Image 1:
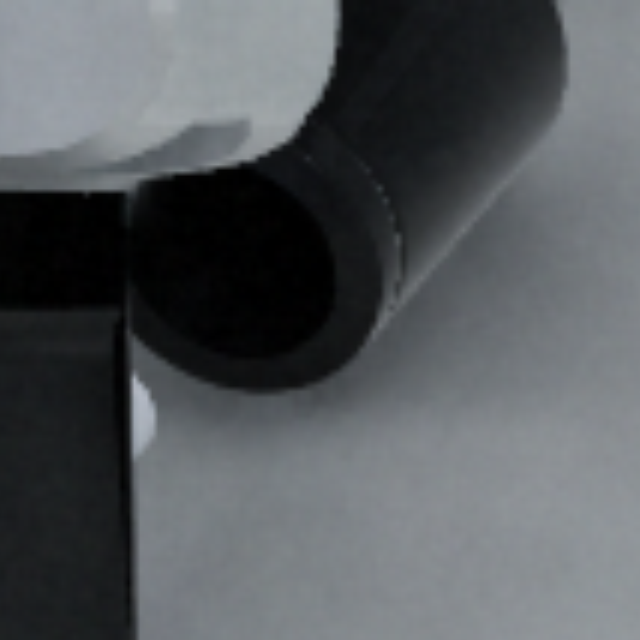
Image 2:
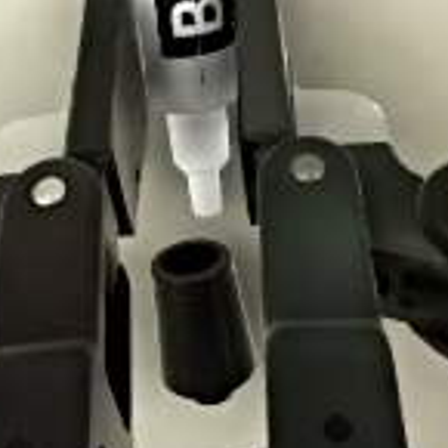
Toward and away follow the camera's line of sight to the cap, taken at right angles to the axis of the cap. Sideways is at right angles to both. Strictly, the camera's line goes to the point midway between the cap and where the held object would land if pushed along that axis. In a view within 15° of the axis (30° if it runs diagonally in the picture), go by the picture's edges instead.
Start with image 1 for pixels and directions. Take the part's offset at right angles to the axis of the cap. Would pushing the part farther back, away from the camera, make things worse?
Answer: Yes

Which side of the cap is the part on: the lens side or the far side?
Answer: the far side

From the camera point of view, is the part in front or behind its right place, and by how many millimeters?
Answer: Behind, 5.6 mm
